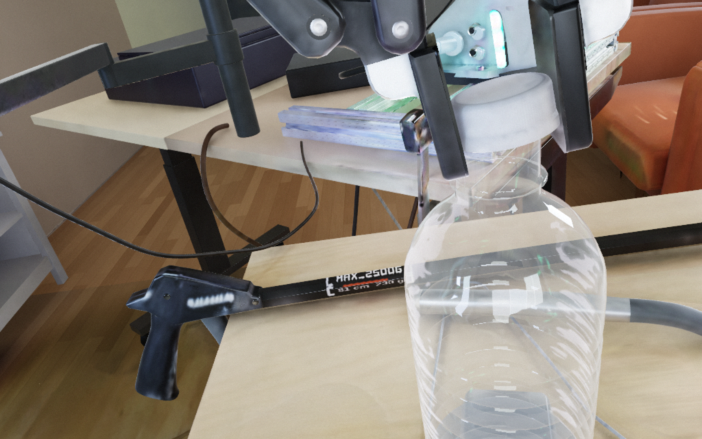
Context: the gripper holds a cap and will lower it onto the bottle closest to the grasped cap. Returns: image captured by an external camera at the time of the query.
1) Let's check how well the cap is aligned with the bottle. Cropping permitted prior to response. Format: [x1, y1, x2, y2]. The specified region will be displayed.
[360, 40, 580, 260]
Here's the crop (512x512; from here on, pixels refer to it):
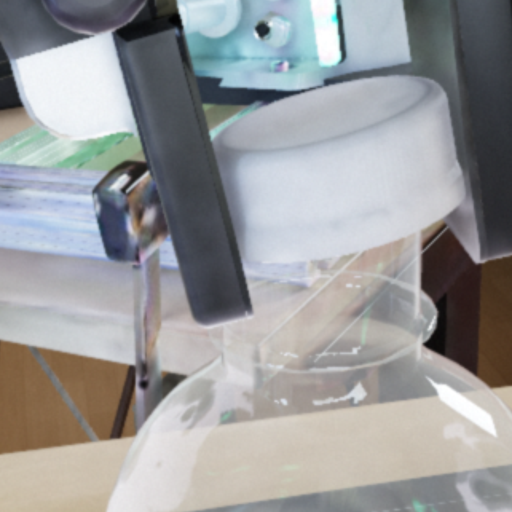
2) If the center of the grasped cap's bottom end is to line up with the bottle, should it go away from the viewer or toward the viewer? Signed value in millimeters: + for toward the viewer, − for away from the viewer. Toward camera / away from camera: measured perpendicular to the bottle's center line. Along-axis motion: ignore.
-0.4
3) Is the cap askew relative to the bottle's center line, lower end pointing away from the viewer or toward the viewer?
toward
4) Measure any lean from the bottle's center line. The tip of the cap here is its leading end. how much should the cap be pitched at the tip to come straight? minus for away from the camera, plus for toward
-1.6°
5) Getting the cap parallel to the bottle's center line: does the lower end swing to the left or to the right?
left
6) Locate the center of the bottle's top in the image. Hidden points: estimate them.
[318, 308]
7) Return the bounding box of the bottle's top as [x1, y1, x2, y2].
[206, 265, 436, 359]
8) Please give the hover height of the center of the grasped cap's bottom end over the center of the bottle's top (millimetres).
12.4 mm
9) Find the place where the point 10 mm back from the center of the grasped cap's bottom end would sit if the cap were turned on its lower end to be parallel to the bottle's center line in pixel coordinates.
[337, 130]
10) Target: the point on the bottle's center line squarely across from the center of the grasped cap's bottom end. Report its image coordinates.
[315, 213]
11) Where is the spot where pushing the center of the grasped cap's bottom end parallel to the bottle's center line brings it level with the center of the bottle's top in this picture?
[341, 309]
